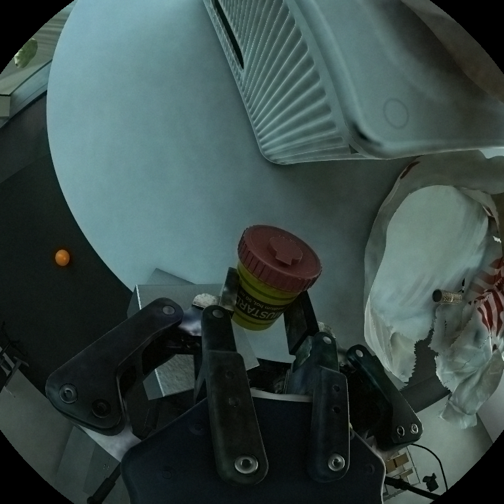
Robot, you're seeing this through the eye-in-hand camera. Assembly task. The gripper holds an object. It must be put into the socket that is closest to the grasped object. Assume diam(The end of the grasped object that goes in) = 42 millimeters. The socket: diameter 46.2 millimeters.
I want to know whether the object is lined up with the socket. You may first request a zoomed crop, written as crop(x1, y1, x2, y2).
crop(180, 220, 410, 450)
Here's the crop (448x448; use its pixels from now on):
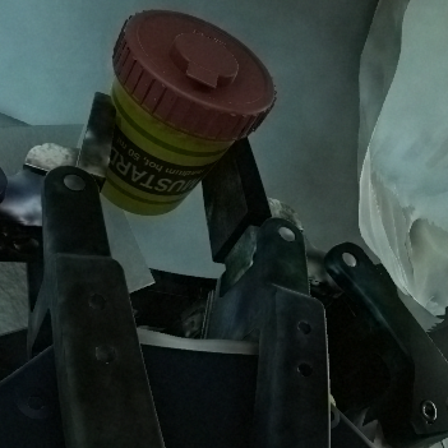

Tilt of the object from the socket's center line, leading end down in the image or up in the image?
Down

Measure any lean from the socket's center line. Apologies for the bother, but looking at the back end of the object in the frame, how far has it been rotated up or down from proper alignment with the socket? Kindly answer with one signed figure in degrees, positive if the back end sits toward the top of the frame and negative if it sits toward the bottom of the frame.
+15°

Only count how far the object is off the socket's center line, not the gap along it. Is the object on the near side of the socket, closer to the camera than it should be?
No

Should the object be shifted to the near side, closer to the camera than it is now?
Yes

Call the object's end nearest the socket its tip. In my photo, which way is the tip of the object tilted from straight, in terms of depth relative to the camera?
Away from the camera

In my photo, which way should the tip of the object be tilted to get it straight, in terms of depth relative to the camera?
Toward the camera
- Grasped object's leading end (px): (137, 173)
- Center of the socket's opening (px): (65, 226)
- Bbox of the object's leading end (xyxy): [87, 135, 185, 217]
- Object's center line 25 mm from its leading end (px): (164, 126)
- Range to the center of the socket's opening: 16.9 cm
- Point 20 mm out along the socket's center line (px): (90, 207)
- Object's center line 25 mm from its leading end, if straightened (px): (182, 138)
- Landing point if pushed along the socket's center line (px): (87, 211)
